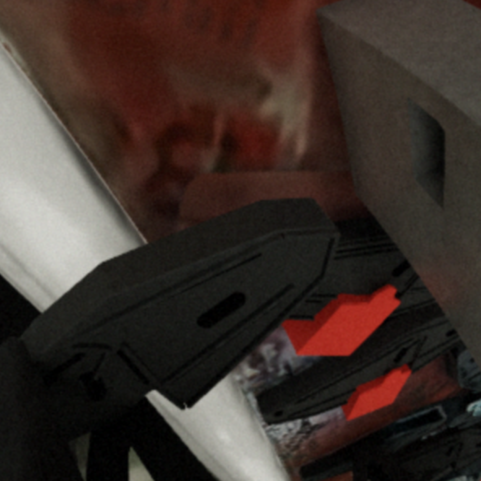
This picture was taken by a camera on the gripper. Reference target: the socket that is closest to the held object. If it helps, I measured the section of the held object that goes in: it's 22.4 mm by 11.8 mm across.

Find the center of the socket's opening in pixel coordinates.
(427, 154)

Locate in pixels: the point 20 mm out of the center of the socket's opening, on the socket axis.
(350, 190)

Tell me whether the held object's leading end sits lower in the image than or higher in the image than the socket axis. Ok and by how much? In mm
2.8 mm lower

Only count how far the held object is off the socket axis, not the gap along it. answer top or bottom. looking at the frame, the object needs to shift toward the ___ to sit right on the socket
top

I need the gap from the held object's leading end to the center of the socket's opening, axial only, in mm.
26.8

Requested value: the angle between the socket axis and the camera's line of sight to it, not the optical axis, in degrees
64

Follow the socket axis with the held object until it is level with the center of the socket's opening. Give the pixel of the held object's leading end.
(433, 166)

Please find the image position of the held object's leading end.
(327, 215)

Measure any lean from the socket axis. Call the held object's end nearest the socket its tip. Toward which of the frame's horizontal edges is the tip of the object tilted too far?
Toward the top edge

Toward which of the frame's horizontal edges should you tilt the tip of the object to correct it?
Toward the bottom edge

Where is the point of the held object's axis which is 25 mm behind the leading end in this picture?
(231, 285)

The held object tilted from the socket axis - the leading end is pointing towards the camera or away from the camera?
towards

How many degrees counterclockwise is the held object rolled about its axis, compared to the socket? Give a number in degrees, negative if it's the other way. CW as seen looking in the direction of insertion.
2

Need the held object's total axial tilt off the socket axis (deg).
15
